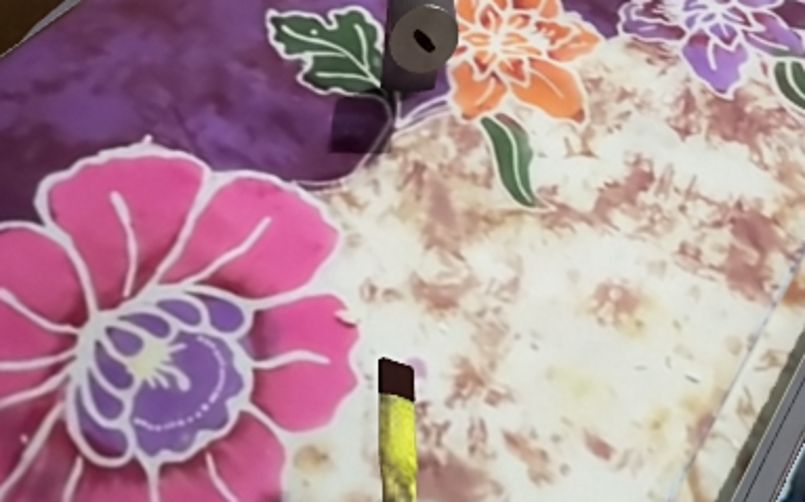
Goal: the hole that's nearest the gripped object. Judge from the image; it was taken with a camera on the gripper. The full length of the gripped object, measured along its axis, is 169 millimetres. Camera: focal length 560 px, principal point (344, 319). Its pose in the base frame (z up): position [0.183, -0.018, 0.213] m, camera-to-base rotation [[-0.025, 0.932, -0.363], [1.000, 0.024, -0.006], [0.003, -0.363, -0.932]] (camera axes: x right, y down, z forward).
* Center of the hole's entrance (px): (423, 41)
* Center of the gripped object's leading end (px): (395, 362)
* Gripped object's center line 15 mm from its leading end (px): (397, 419)
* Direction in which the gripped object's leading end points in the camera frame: [0.03, -0.83, 0.55]
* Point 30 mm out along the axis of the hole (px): (428, 89)
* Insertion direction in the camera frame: [0.02, -0.84, 0.55]
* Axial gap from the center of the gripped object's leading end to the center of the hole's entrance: 138.9 mm
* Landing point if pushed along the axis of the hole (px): (386, 41)
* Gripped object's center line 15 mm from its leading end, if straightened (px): (397, 419)
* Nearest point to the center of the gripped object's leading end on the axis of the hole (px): (454, 363)
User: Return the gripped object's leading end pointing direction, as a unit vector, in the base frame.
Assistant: [-0.98, 0.01, -0.21]
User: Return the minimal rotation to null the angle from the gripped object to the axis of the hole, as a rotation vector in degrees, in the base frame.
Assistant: [0, 0, 0]
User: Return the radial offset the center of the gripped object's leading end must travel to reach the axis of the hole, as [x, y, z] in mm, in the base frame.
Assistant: [-0.1, 14.3, 0.4]
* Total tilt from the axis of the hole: 0°
